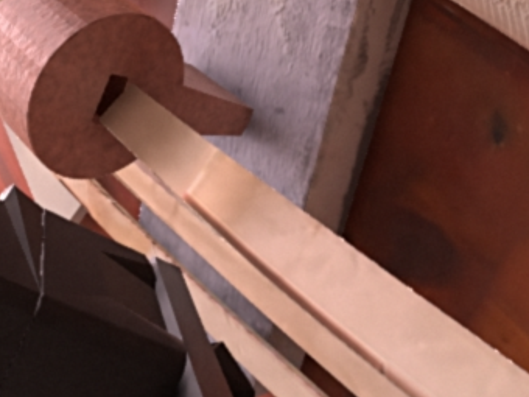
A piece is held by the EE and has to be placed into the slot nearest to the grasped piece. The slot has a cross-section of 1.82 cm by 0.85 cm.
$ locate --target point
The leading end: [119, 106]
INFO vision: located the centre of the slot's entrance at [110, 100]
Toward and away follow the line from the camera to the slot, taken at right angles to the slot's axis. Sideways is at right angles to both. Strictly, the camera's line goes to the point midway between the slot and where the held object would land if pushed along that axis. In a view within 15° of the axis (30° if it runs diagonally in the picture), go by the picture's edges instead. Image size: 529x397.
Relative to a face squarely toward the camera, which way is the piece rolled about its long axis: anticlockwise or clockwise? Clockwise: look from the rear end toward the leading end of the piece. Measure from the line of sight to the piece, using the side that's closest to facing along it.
clockwise
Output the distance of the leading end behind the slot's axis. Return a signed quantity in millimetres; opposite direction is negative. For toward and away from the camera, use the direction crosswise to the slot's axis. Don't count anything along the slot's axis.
+4.3
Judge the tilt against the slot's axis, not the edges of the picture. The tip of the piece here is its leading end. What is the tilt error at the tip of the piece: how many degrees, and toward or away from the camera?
11° away from the camera
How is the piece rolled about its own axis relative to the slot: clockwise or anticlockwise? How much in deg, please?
clockwise, 28°
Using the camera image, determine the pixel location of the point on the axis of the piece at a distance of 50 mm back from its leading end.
[193, 168]
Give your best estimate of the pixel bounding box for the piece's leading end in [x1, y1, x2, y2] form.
[96, 82, 142, 129]
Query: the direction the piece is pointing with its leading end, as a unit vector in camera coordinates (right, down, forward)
[-0.60, -0.36, 0.72]
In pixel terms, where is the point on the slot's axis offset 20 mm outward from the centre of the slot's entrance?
[143, 129]
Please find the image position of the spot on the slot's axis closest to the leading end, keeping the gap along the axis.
[111, 101]
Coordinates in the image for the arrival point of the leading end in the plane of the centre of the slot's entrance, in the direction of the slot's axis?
[118, 105]
